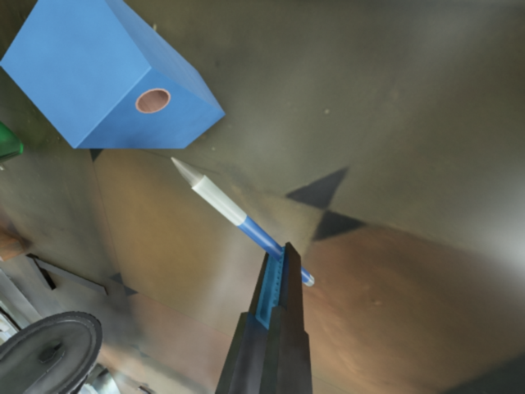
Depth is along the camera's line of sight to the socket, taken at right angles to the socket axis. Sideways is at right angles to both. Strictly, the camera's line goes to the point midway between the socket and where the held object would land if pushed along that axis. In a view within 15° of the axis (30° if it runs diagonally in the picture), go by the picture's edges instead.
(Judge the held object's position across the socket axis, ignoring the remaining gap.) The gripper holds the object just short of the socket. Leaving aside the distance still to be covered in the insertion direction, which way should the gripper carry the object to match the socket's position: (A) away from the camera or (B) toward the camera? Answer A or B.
A
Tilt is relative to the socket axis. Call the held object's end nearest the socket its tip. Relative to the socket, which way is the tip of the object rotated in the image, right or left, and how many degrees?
Left, 11 degrees
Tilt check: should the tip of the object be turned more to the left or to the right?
right
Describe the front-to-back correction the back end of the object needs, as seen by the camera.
Leaning toward the camera
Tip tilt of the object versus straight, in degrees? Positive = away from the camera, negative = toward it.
-14°
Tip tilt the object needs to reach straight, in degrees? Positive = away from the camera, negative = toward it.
+14°
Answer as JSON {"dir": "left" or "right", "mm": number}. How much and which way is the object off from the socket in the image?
{"dir": "left", "mm": 9.3}
